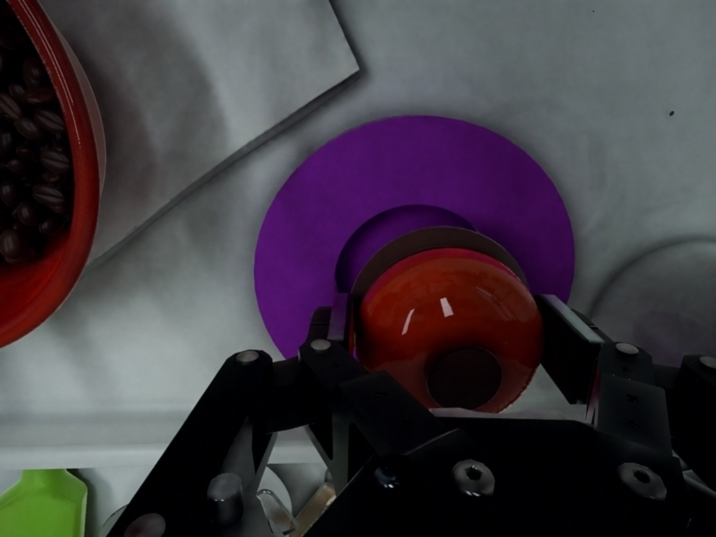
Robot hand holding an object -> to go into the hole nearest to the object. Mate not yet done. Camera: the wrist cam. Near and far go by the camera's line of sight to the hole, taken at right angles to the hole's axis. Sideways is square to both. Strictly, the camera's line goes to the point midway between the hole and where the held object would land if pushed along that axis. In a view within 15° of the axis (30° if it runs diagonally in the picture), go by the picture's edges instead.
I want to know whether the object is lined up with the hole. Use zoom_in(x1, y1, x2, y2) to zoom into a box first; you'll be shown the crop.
zoom_in(180, 160, 550, 530)
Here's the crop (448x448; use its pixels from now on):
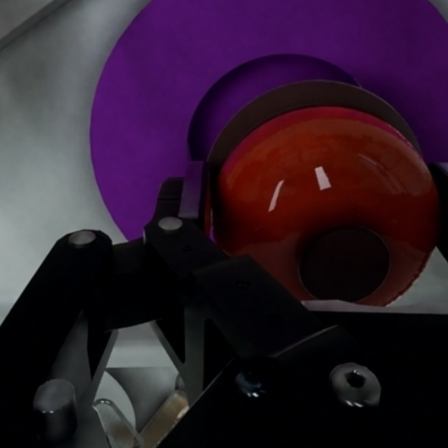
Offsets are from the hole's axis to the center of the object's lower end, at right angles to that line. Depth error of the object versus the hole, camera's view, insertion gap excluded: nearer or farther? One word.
farther
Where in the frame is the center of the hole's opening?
(282, 151)
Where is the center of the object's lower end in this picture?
(310, 186)
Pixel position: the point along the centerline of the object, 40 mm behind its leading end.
(339, 256)
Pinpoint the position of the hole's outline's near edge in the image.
(250, 60)
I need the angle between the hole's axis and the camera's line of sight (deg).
25 degrees
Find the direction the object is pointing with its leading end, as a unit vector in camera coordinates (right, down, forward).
[-0.01, -0.35, 0.94]
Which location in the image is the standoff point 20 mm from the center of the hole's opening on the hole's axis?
(290, 175)
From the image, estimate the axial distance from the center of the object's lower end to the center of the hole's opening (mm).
25.1 mm
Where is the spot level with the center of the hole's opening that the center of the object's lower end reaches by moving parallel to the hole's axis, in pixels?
(298, 154)
